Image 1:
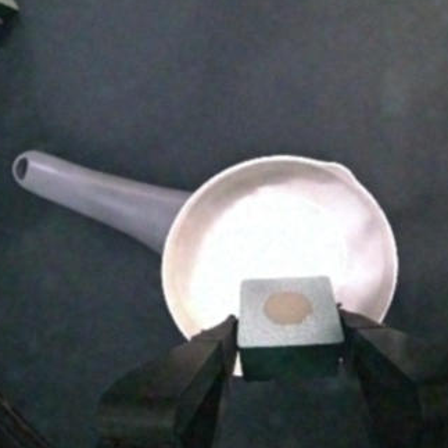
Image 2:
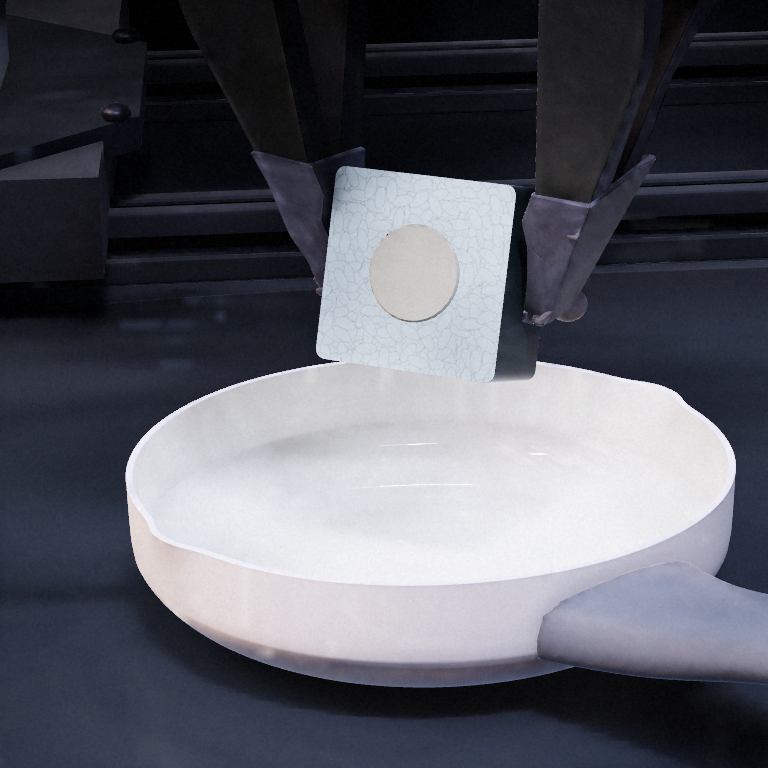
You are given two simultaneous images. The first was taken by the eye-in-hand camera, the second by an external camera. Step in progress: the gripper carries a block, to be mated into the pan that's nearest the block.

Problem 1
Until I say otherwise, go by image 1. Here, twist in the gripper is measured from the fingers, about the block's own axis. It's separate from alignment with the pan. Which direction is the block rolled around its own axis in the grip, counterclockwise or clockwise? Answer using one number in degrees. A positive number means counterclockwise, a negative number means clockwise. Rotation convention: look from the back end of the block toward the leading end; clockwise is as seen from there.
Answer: -1

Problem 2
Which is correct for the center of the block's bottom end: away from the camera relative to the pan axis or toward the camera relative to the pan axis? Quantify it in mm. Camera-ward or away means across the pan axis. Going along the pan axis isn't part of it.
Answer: 0.2 mm toward

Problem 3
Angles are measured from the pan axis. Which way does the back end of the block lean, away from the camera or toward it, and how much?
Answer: Away from the camera, 18 degrees.

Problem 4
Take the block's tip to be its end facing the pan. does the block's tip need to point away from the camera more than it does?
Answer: yes

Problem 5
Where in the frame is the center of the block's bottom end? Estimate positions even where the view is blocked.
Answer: [285, 296]

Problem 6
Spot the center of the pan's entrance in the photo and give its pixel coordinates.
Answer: [283, 281]

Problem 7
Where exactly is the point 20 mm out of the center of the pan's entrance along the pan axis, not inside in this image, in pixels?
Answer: [285, 298]

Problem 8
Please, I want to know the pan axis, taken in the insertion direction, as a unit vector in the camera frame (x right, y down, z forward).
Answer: [-0.01, -0.37, 0.93]

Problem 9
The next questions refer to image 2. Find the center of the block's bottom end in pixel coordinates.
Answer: [425, 369]

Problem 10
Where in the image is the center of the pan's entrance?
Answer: [425, 458]

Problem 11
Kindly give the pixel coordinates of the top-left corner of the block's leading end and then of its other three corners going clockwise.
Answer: [315, 357], [361, 356], [534, 381], [493, 384]

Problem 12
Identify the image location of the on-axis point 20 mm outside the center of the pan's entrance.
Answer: [424, 361]

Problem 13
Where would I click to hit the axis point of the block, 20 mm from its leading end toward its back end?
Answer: [437, 265]

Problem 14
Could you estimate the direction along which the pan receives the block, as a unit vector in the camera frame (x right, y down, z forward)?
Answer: [0.02, 0.94, 0.35]

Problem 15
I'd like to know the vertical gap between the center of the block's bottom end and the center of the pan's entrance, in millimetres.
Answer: 18.4

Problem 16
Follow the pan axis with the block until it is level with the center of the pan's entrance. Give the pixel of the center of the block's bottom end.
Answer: [426, 459]

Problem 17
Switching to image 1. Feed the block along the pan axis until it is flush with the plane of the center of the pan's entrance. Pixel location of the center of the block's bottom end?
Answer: [283, 280]
